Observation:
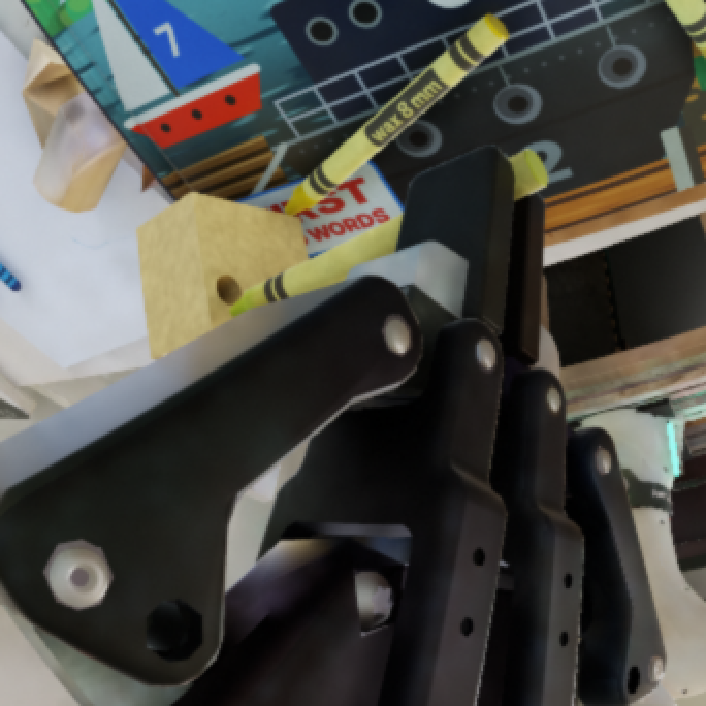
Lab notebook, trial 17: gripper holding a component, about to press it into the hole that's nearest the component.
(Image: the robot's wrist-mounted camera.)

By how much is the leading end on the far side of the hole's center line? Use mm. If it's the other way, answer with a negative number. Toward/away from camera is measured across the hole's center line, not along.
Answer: -5.4

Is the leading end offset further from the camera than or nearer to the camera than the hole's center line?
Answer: nearer

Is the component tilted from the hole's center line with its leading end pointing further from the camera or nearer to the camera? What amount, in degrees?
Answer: 1.3° further

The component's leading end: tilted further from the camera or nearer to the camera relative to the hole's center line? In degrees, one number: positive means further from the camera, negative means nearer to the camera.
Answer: +1.3

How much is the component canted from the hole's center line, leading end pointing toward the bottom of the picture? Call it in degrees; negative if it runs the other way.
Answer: -0.6

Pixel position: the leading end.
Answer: [232, 312]

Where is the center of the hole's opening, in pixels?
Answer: [228, 290]

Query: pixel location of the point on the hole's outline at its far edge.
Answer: [239, 285]

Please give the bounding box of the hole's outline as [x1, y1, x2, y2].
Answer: [216, 275, 241, 305]

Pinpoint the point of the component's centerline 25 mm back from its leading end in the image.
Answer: [297, 284]

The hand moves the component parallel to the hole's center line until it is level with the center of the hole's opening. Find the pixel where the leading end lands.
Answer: [226, 315]

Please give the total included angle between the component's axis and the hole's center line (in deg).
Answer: 1.4
